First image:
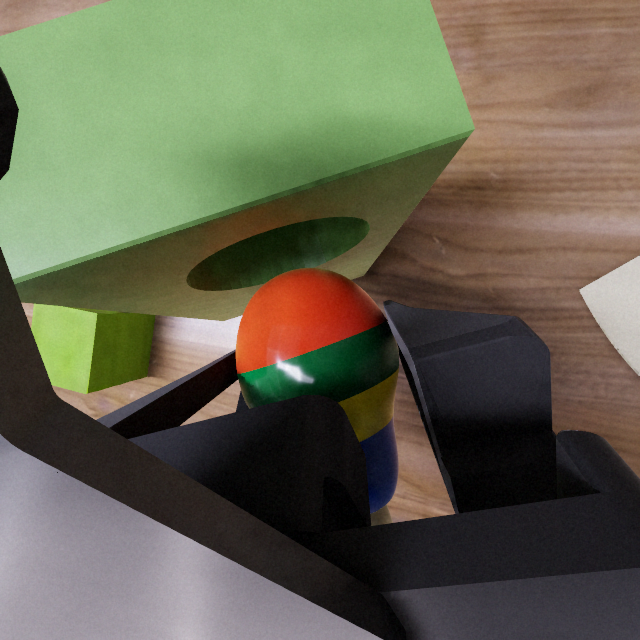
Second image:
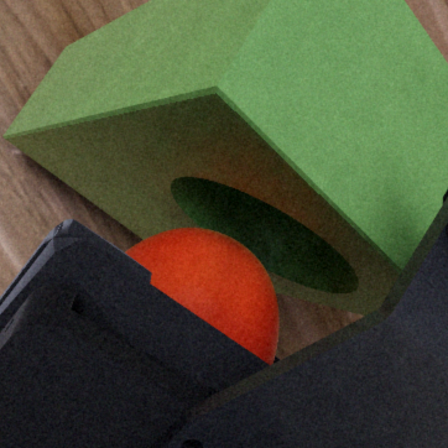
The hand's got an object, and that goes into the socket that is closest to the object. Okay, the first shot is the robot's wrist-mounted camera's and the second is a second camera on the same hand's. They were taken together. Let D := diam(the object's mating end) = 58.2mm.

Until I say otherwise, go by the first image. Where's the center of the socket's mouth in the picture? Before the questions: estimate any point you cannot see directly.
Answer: [281, 260]
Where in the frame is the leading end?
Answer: [288, 273]
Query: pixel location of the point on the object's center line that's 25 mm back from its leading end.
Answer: [309, 334]
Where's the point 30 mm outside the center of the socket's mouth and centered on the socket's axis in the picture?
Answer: [308, 343]
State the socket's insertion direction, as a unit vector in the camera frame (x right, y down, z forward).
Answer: [-0.31, -0.95, 0.03]
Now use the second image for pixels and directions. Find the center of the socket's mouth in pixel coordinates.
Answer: [261, 239]
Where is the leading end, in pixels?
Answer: [232, 241]
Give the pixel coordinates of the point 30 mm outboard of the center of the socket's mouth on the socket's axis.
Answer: [211, 326]
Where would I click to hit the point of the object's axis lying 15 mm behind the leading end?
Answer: [209, 282]
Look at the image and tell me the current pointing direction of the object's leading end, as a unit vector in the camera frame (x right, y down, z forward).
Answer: [0.49, -0.85, 0.18]
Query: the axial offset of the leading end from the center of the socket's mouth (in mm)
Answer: 2.2
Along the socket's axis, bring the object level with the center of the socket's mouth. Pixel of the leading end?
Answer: [236, 235]
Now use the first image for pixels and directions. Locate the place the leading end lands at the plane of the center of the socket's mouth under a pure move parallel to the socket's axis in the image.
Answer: [286, 267]
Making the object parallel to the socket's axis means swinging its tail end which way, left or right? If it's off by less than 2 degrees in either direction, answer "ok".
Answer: ok
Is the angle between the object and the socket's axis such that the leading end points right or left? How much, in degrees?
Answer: 1 degree left
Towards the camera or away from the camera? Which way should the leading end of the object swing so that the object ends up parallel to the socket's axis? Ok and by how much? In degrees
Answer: 1 degree away
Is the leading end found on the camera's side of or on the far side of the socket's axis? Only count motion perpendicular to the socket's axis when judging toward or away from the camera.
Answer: far side
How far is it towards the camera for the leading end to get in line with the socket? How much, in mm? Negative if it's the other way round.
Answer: 13.0
